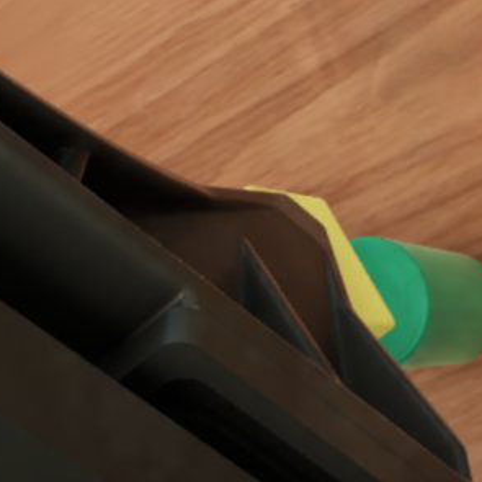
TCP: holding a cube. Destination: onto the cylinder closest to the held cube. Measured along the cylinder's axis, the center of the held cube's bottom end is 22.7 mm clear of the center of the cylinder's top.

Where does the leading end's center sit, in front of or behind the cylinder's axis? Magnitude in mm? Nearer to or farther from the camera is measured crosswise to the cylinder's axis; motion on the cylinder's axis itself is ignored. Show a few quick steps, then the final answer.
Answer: Leading end at [309, 299], cylinder at [365, 303]
Gap along the axis ≈ 22.7 mm
Pushed straight on, it lands at [353, 300]
Its miss has a component of 12.3 px away from the viewer
Scale that way ≈ 4.12 px/mm
Offset = 12.3 / 4.12 = 3.0 mm
Answer: 3.0 mm behind

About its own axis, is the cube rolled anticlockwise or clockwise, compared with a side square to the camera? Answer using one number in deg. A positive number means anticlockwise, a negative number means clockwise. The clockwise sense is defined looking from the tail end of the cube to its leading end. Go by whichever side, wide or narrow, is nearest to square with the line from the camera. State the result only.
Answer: 32

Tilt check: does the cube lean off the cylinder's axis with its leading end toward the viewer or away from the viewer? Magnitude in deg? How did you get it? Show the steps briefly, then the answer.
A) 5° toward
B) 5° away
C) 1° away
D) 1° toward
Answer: If it were straight, the cube would be seen about 26° from end-on
It's seen about 31° from end-on
Its tail end leans 31 - 26 = 5° away from the viewer, so its leading end points toward the viewer
Answer: A

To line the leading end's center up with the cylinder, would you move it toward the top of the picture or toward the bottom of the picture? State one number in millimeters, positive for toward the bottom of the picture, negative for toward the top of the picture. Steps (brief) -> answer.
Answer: Leading end at [309, 299], cylinder at [365, 303]
Gap along the axis ≈ 22.7 mm
Pushed straight on, it lands at [353, 300]
Its miss has a component of 2.2 px toward the top of the picture
Scale that way ≈ 4.67 px/mm
Offset = 2.2 / 4.67 = 0.5 mm
Answer: 0.5

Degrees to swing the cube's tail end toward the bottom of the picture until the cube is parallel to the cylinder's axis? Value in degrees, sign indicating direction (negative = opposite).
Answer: -1
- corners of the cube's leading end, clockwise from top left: [229, 276], [324, 196], [399, 324], [294, 405]
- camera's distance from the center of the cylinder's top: 23.6 cm
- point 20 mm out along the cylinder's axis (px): [328, 302]
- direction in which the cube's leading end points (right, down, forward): [0.51, 0.24, 0.83]
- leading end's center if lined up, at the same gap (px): [322, 302]
